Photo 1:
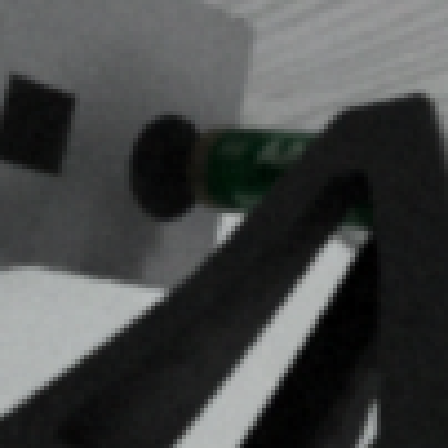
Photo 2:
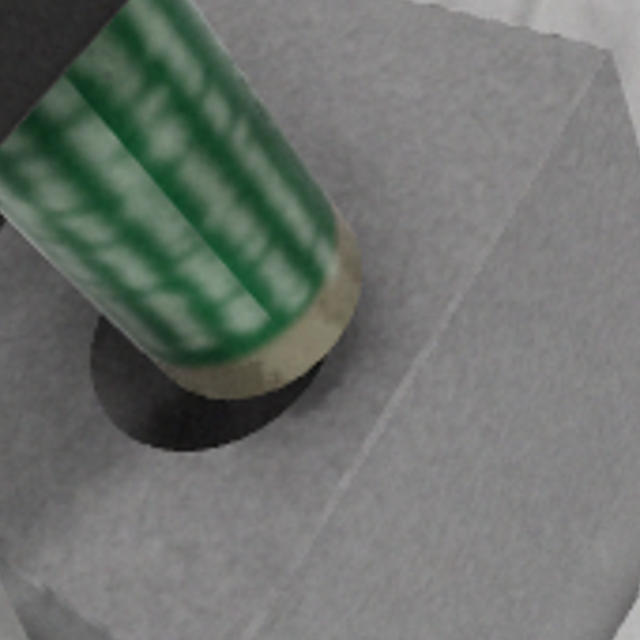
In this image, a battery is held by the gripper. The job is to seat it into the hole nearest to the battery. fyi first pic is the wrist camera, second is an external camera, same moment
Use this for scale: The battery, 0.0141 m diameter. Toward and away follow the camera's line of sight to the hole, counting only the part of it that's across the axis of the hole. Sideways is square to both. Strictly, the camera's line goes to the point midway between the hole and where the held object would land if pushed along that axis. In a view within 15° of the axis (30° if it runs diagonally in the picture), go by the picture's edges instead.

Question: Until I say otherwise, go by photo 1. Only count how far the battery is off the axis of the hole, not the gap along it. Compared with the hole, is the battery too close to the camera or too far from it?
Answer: Too far
